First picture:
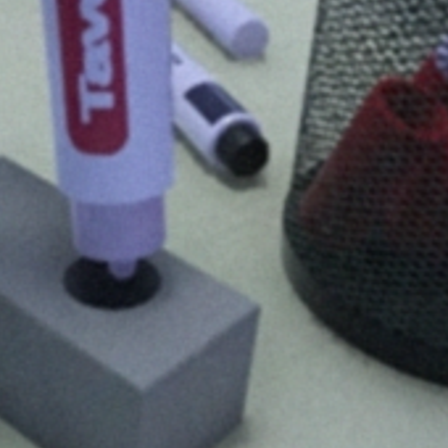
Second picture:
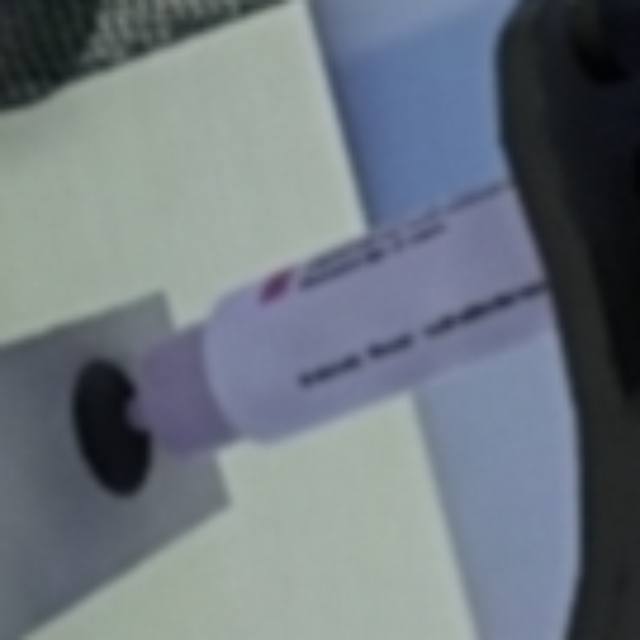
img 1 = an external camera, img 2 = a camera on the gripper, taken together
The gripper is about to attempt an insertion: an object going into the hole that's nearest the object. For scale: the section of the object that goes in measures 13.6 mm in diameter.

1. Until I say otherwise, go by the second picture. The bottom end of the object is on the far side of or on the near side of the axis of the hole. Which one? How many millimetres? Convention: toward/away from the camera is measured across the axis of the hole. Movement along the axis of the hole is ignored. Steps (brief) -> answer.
The second picture: leading end at [132, 416], hole at [113, 426]
The first picture: leading end at [123, 276], hole at [112, 279]
Let g be the gap along the axis, d the offset away from the second picture's camera, and s the offset downward in the second picture
s ≈ -0.3 mm
In the second picture it looks 2.2 mm out along the axis: 0.87 g + 0.49 d = 2.2
In the first picture it looks 0.5 mm out along the axis: 0.79 g - 0.44 d - 0.43 s = 0.5
Solving: g = 1.5 mm, d = 1.8 mm
Answer: Far side, 1.8 mm
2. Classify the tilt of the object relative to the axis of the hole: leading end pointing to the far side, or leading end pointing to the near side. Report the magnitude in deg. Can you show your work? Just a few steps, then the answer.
Leading end at [132, 416]
30 mm back along its center line: [360, 323]
If it were straight, that would be at [381, 319]
The difference has a component of 17.6 px to the near side
At about 3.61 px/mm, that's 17.6 / 3.61 = 4.9 mm
Its tail end leans asin(4.9 / 30) = 9° that way, so its leading end points to the far side
Answer: Far side, 9 deg
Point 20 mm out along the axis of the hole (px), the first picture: [119, 170]
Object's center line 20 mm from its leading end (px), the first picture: [115, 158]
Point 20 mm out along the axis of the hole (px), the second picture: [280, 361]
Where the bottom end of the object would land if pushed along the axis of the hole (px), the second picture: [121, 420]
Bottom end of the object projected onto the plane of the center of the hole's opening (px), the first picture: [122, 284]
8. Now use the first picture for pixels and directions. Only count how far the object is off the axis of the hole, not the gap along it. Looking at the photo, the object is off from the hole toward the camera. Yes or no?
Yes
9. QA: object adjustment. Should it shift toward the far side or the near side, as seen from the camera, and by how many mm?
Far side, 1.1 mm
